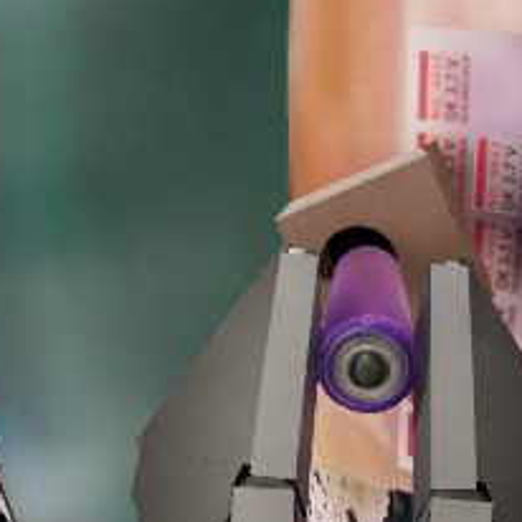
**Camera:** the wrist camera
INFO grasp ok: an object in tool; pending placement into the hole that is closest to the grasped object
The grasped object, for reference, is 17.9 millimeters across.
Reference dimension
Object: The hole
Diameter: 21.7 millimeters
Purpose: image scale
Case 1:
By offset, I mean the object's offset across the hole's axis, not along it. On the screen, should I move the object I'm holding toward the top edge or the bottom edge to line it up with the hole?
top

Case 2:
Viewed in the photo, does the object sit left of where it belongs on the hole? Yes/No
No

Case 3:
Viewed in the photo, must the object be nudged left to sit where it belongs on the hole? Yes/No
Yes

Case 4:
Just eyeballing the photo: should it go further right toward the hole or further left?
It should go further left.
